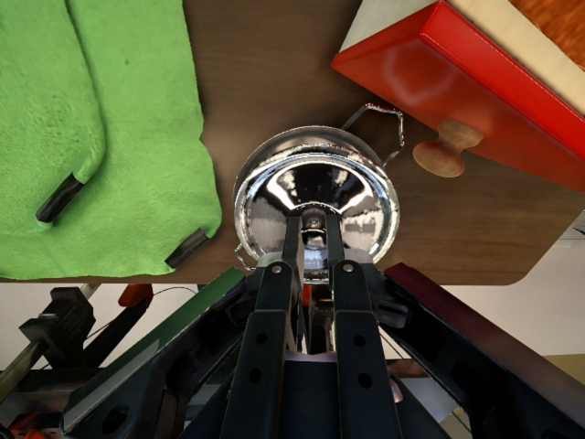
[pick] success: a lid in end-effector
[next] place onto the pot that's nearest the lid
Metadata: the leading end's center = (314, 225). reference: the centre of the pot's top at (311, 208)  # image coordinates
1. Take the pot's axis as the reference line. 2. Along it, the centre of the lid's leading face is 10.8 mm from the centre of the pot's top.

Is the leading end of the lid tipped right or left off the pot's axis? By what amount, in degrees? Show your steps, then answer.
Leading end at (314, 225)
10 mm back along its center line: (314, 235)
If it were straight, that would be at (316, 235)
The difference has a component of 2.3 px left
At about 1.75 px/mm, that's 2.3 / 1.75 = 1.3 mm
Its tail end leans asin(1.3 / 10) = 7° that way, so its leading end points right
=> 7 degrees right
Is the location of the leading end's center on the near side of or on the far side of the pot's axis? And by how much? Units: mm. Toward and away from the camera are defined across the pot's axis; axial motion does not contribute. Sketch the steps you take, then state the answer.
Leading end at (314, 225), pot at (311, 208)
Gap along the axis ≈ 10.8 mm
Pushed straight on, it lands at (311, 216)
Its miss has a component of 7.6 px to the far side
Scale that way ≈ 1.32 px/mm
Offset = 7.6 / 1.32 = 5.8 mm
=> 5.8 mm to the far side
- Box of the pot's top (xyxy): [232, 125, 388, 266]
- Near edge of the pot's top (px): (290, 128)
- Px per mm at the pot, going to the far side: 1.4
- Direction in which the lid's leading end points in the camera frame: [0.08, -0.53, 0.84]
